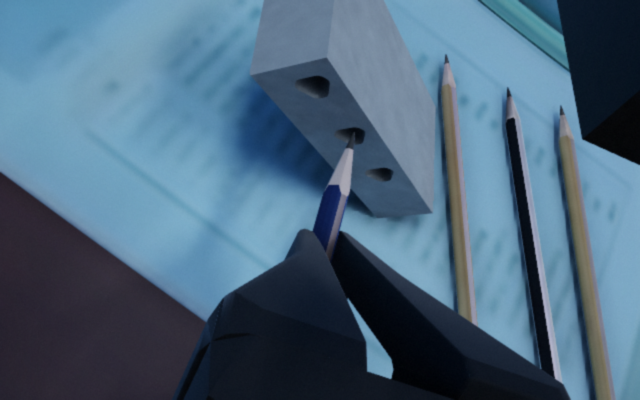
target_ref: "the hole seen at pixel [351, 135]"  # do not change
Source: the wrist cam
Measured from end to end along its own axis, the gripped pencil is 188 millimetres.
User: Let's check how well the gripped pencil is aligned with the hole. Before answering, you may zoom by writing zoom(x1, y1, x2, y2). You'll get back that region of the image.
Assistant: zoom(250, 30, 460, 240)
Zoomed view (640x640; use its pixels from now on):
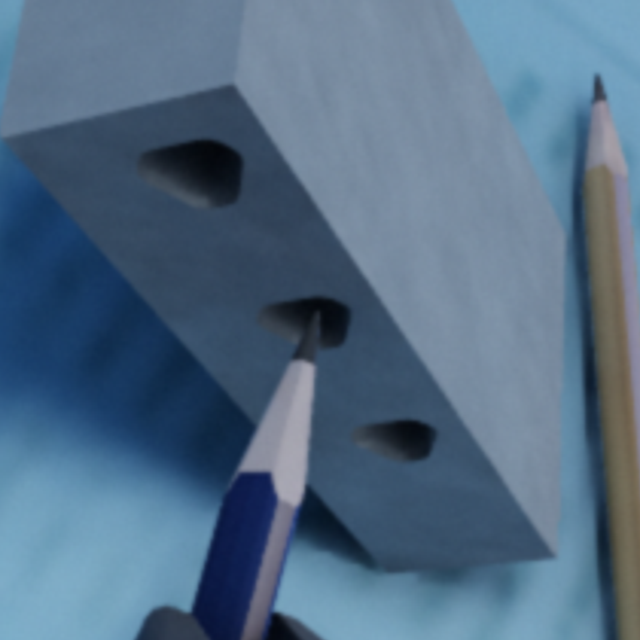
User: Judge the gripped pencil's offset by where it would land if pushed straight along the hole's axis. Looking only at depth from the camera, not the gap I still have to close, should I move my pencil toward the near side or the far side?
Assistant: Toward the far side.
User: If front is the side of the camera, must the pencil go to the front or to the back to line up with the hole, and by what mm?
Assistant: To the back, 8.9 mm.
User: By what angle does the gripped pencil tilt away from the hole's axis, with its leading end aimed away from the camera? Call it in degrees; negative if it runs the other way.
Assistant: -1
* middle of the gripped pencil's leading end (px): (317, 312)
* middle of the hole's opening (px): (307, 322)
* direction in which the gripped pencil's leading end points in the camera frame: [0.25, -0.88, 0.40]
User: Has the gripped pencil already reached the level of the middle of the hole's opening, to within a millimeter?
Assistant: no
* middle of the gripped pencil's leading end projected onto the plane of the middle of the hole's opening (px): (321, 272)
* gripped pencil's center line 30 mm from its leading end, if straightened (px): (288, 613)
